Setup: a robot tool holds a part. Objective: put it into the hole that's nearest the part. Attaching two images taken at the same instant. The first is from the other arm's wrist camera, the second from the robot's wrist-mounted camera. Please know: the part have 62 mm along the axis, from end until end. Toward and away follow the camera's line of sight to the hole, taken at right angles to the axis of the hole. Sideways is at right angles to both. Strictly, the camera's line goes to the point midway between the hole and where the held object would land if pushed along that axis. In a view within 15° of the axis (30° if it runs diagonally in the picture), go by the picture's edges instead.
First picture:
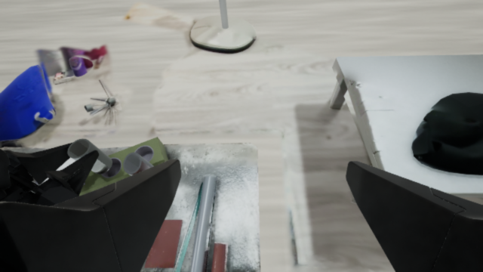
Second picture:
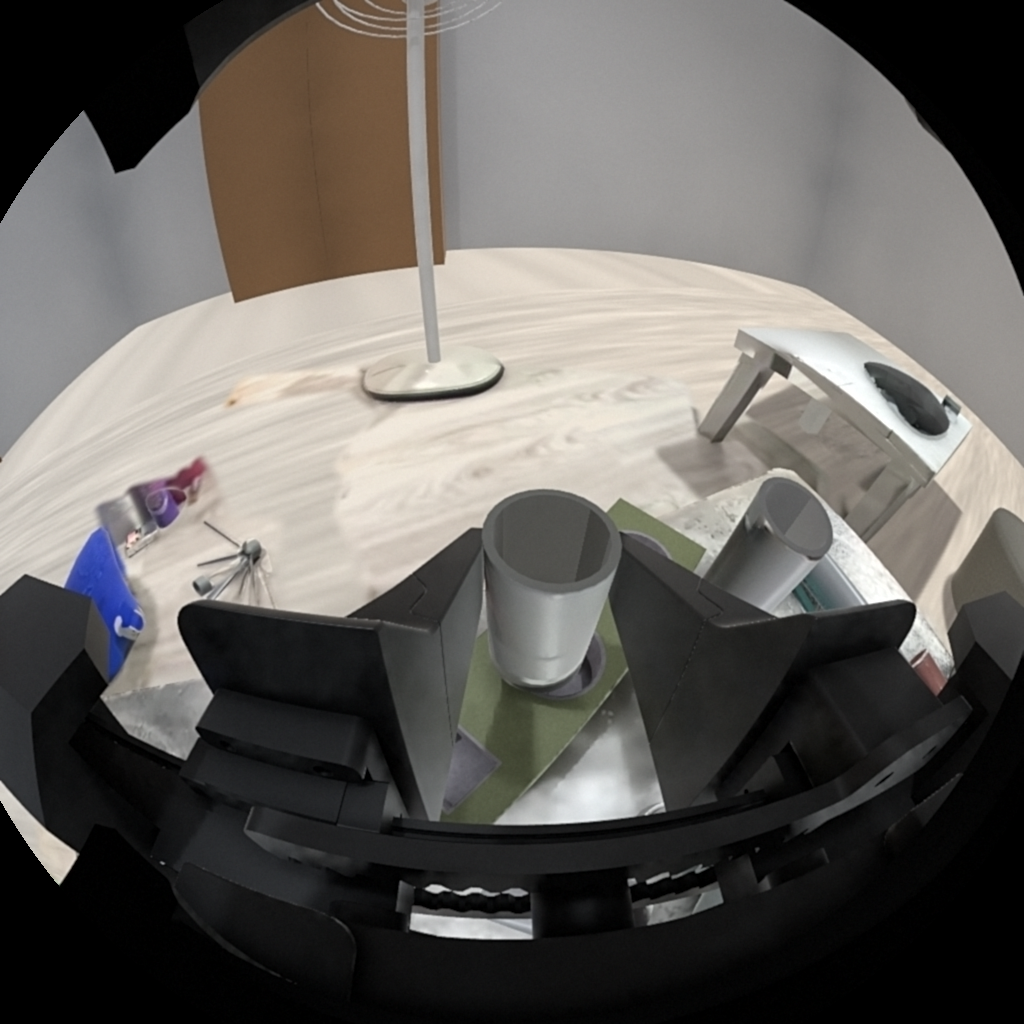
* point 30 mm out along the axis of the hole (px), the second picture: [565, 617]

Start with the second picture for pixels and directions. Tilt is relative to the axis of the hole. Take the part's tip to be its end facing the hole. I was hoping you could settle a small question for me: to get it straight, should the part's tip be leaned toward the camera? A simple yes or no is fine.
No

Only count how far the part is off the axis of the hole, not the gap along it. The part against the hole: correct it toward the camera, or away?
away
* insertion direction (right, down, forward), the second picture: [-0.01, 0.68, 0.73]
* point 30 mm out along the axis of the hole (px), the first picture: [100, 160]
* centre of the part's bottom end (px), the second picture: [535, 650]
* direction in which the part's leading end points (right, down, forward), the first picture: [0.01, 0.53, 0.85]
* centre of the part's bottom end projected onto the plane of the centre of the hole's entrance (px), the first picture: [106, 167]
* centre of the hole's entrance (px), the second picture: [556, 653]

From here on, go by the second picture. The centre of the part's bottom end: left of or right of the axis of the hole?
left

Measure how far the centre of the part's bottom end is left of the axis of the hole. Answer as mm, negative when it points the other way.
7.7
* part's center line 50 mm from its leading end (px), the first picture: [84, 152]
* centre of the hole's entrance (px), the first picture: [111, 167]
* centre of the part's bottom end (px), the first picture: [102, 165]
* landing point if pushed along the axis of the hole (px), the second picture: [534, 661]
